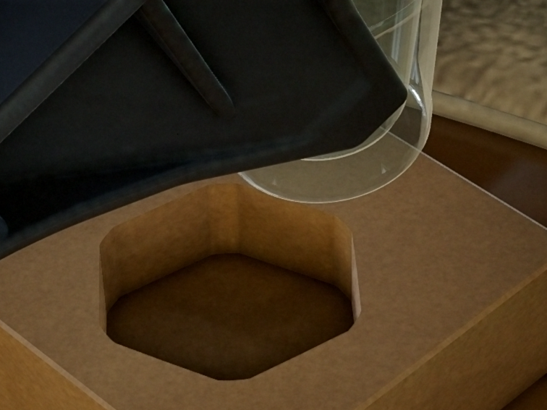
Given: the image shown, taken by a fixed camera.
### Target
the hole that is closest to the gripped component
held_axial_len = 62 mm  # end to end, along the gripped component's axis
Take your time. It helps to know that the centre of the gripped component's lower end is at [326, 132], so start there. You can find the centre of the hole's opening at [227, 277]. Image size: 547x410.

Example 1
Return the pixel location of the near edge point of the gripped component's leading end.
[330, 207]
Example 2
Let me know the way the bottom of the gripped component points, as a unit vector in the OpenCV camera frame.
[0.14, 0.67, 0.73]
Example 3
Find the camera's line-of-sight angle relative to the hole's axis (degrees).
46
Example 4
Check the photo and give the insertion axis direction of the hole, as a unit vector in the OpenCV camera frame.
[0.05, 0.72, 0.70]
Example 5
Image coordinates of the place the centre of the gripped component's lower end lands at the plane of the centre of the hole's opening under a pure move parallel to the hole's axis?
[326, 143]
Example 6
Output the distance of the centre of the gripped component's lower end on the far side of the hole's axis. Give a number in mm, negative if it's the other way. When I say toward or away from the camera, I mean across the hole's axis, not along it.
33
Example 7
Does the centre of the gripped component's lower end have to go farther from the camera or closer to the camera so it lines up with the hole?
closer
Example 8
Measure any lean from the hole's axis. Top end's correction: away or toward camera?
away
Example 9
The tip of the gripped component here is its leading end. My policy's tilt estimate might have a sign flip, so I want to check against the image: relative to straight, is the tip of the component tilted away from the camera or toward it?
The tip is tilted away from the camera.
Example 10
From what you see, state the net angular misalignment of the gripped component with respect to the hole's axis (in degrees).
6
